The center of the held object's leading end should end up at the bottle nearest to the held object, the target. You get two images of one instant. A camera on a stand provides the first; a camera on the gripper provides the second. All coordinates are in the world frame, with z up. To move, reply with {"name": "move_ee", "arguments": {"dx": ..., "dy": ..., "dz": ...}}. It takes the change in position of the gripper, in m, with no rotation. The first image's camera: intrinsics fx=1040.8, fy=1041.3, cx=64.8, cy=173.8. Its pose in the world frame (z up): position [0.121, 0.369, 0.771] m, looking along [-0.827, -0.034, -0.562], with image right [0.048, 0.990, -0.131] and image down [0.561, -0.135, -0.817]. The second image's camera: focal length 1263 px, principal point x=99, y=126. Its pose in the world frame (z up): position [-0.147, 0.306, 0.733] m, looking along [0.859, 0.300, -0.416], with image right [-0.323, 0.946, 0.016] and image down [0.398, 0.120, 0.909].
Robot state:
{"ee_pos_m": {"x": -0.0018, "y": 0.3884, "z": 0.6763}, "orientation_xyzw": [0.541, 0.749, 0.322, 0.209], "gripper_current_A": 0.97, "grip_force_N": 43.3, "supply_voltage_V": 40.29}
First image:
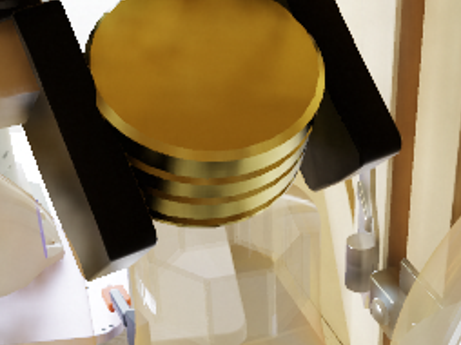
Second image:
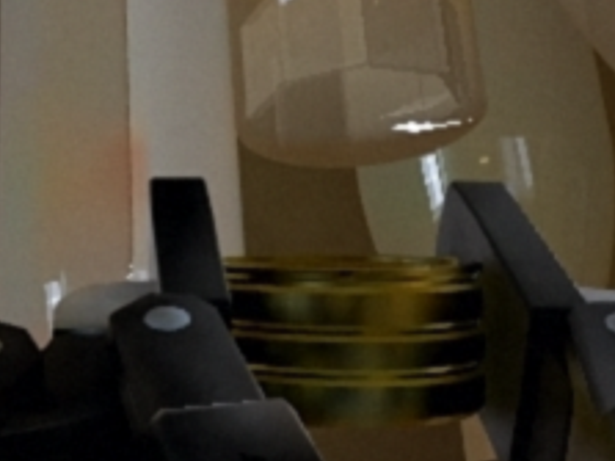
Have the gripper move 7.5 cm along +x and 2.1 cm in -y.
{"name": "move_ee", "arguments": {"dx": 0.0750, "dy": -0.0210, "dz": 0.0000}}

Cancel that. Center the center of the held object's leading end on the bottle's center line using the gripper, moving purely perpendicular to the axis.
{"name": "move_ee", "arguments": {"dx": -0.0017, "dy": 0.0040, "dz": 0.0000}}
